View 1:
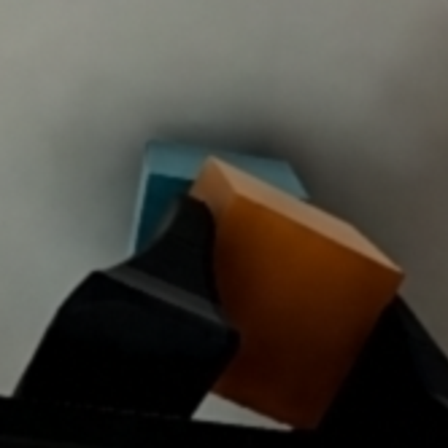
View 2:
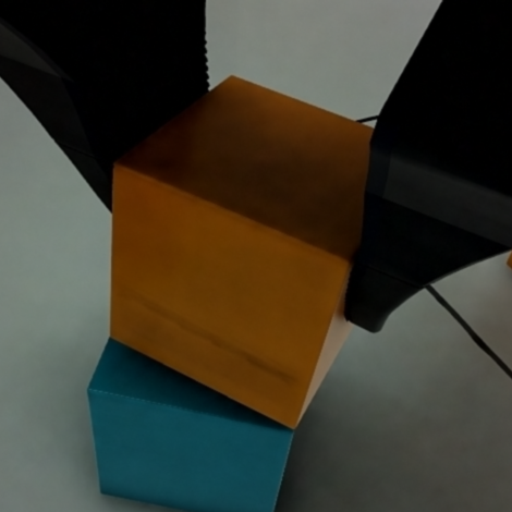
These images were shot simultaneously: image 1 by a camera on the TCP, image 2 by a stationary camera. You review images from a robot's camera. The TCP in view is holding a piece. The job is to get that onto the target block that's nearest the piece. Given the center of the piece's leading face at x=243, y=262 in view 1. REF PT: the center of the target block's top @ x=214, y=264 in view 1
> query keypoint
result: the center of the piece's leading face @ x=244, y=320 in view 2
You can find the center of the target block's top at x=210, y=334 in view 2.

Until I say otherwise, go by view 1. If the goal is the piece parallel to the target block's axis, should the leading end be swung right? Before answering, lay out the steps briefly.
Leading end at x=243, y=262
30 mm back along its center line: x=266, y=303
If it were straight, that would be at x=257, y=309
The difference has a component of 10.3 px right
At about 4.72 px/mm, that's 10.3 / 4.72 = 2.2 mm
Its tail end leans asin(2.2 / 30) = 4° that way, so its leading end points left
Answer: yes
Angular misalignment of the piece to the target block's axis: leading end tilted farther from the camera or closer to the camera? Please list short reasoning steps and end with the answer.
Leading end at x=243, y=262
30 mm back along its center line: x=266, y=303
If it were straight, that would be at x=257, y=309
The difference has a component of 3.6 px closer to the camera
At about 4.32 px/mm, that's 3.6 / 4.32 = 0.8 mm
Its tail end leans asin(0.8 / 30) = 2° that way, so its leading end points farther from the camera
Answer: farther
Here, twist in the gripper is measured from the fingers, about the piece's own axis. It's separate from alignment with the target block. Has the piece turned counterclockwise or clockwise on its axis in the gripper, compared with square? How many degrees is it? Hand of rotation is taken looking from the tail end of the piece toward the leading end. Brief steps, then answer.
Across its leading end, its midline runs from x=205, y=331 to x=282, y=190
Square in the fingers, that would run from x=206, y=332 to x=281, y=190
So it's rolled about 1° clockwise
Answer: clockwise, 1°
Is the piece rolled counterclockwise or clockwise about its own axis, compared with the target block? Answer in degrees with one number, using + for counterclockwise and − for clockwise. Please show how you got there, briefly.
Across its leading end, its midline runs from x=205, y=331 to x=282, y=190
Matched to the target block, that would run from x=227, y=337 to x=260, y=183
So it's rolled about 17° clockwise
Answer: -17
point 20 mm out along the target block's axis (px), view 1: x=220, y=293
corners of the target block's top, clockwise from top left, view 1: x=147, y=171, x=312, y=200, x=276, y=349, x=119, y=325
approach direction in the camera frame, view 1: [-0.06, -0.31, 0.95]
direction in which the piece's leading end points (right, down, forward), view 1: [-0.12, -0.27, 0.96]
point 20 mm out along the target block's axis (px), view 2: x=216, y=263
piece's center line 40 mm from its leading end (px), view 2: x=281, y=152
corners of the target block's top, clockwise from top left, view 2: x=142, y=253, x=317, y=286, x=294, y=434, x=84, y=391
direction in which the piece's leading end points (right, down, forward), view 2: [-0.14, 0.71, 0.69]
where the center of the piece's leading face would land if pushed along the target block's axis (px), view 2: x=243, y=330
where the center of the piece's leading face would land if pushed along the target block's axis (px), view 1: x=242, y=258
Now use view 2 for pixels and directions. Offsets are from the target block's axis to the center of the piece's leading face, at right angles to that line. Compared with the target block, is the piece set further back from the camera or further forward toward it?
Further back
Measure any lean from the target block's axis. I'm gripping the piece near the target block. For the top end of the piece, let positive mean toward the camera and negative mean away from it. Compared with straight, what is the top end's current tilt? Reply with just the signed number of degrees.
-3
